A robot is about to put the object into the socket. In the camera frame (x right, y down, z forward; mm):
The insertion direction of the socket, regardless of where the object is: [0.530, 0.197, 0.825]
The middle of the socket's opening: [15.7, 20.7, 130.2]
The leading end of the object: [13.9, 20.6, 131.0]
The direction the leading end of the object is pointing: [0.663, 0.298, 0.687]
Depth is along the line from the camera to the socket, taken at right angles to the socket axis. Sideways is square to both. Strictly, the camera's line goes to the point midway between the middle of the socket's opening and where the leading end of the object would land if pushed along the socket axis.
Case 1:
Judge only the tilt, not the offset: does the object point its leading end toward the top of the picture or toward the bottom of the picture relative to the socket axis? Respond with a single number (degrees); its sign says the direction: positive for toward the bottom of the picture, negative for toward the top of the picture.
6

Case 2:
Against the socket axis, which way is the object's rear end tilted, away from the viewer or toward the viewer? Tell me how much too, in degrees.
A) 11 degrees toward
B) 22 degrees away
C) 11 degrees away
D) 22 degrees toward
C

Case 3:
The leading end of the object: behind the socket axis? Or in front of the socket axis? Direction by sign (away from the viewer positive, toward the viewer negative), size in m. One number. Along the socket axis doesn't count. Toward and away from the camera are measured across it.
0.0020
